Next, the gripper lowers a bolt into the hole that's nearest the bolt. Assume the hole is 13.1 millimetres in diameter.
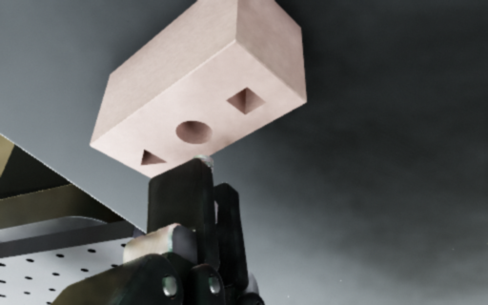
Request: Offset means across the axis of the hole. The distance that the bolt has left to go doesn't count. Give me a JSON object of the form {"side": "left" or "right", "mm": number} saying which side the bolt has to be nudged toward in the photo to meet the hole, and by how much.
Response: {"side": "left", "mm": 4.0}
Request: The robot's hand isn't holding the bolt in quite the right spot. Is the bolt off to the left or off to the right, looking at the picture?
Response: It's off to the right.
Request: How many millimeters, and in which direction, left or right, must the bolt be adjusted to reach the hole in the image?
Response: 4.0 mm, left
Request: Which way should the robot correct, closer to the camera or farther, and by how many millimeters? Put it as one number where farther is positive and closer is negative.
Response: -6.3 mm
